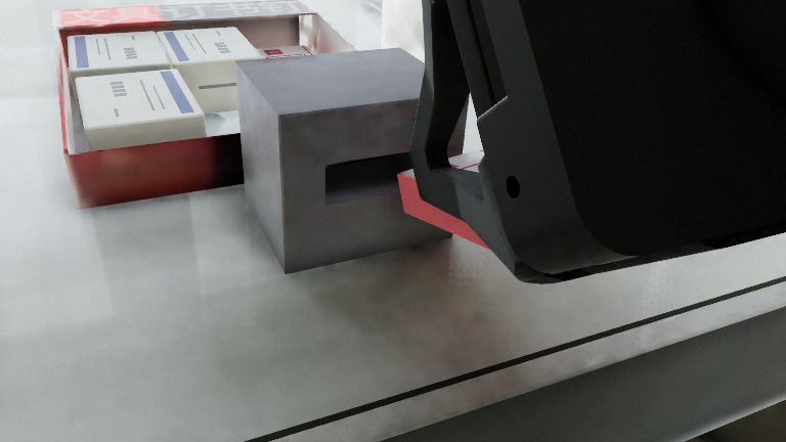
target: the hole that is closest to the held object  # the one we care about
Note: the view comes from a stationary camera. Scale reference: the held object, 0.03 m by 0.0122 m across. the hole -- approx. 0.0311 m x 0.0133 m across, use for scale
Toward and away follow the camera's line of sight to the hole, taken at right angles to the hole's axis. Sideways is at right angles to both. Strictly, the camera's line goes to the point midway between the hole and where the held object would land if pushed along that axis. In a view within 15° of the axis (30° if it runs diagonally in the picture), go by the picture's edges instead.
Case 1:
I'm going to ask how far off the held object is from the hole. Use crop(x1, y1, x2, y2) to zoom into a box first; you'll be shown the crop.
crop(270, 0, 590, 320)
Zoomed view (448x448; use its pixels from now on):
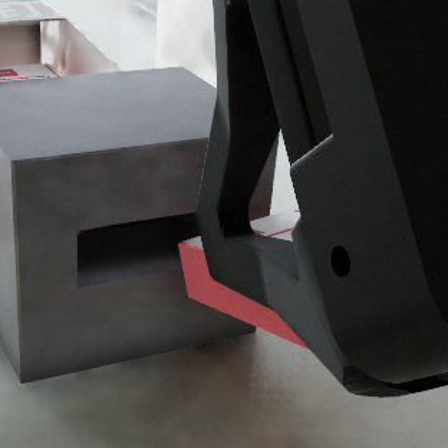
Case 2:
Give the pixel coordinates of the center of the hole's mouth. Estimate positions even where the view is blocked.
[147, 247]
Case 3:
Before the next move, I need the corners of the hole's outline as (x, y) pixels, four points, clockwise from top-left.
[77, 230], [215, 208], [210, 263], [77, 287]
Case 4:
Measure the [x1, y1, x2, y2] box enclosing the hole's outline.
[77, 208, 215, 287]
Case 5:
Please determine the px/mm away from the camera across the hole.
3.9
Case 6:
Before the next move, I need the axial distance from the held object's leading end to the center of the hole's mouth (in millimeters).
5
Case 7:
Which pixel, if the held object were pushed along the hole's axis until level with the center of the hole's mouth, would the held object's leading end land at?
[232, 240]
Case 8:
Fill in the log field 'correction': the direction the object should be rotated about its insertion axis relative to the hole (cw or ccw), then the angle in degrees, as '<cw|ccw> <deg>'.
cw 7
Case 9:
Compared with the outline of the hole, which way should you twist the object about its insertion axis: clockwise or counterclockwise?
Twist it clockwise.
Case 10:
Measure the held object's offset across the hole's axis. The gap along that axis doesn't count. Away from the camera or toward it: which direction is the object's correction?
Toward the camera.
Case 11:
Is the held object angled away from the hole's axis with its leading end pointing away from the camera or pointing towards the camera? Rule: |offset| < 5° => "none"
Away
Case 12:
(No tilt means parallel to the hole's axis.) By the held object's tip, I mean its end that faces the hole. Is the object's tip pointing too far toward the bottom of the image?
Yes
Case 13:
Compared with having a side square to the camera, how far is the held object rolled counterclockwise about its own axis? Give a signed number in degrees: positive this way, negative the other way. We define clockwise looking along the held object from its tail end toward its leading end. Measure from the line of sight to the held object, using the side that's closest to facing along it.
30
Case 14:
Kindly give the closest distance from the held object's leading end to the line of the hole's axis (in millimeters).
21
